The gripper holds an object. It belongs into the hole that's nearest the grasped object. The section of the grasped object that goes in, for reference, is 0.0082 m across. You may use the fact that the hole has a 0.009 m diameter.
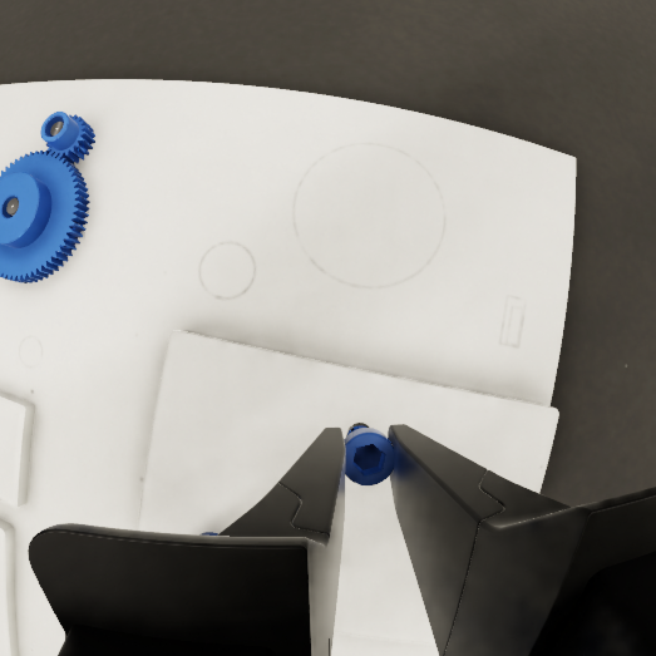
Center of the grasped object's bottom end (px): (359, 439)
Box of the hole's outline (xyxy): [346, 423, 372, 447]
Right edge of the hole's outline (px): (372, 435)
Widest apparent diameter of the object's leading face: 28 px
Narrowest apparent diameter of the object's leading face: 27 px
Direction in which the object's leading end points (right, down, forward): [0.06, 0.09, 0.99]

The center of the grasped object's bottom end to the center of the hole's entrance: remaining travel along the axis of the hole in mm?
Can't tell exactly from nearly end-on: about 24 to 41 mm. A look from the side would help.
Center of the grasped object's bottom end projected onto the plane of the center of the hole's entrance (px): (354, 424)

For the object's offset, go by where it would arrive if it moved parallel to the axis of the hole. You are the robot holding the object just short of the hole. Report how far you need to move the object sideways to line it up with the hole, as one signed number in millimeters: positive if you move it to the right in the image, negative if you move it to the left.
+2 mm

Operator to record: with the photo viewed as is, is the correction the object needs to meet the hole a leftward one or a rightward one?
Rightward

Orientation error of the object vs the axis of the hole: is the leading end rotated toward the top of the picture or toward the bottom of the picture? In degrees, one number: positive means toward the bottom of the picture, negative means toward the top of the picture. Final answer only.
1

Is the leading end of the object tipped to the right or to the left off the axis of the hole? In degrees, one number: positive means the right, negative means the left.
-1

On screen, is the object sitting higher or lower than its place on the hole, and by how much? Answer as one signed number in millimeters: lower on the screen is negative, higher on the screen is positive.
+4 mm

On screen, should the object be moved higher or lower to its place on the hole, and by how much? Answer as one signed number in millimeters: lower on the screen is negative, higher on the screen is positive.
-4 mm
